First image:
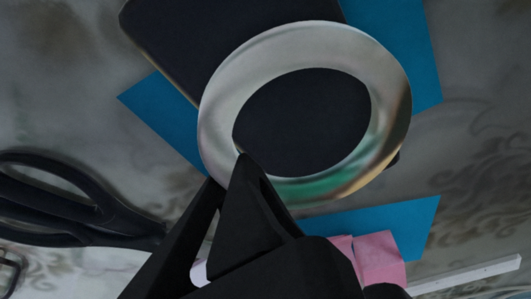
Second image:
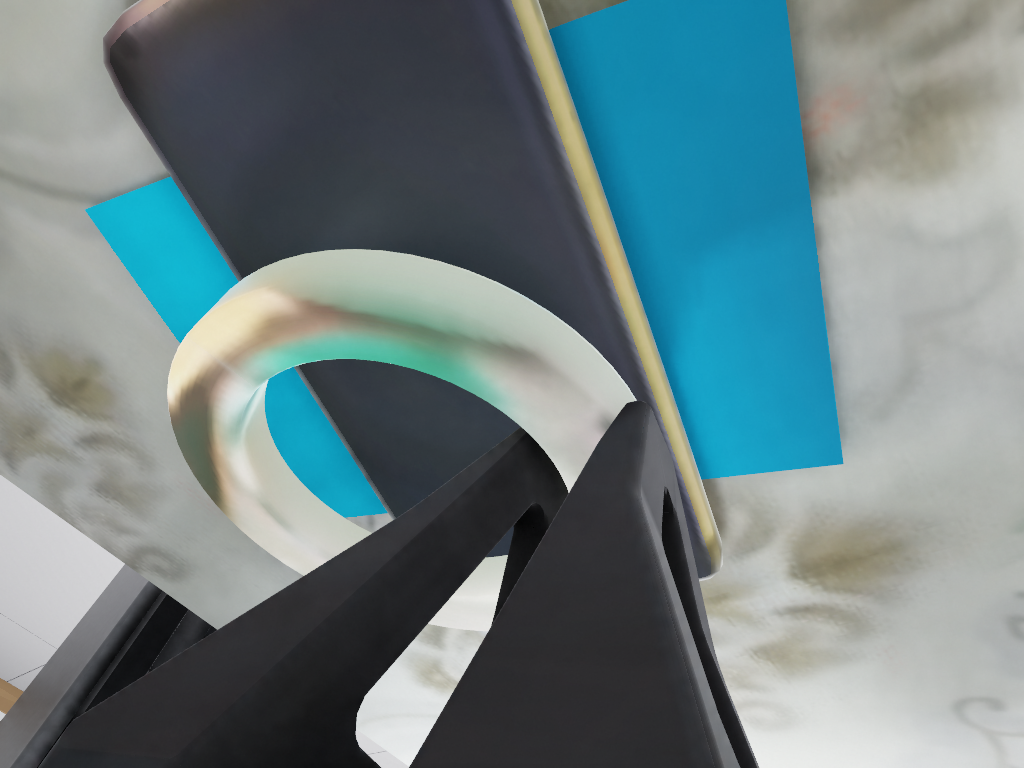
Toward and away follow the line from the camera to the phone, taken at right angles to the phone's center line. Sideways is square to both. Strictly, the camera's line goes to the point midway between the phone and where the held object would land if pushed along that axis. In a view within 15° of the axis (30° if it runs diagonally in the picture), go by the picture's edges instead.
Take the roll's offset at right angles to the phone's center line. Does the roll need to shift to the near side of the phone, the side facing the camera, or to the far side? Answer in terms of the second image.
near
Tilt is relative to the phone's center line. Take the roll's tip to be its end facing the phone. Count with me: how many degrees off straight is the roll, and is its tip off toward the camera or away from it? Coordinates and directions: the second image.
4 degrees, toward the camera.
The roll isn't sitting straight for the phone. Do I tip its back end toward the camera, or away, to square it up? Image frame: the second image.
Toward
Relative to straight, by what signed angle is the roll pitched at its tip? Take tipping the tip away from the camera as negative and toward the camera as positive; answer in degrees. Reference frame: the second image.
+4°
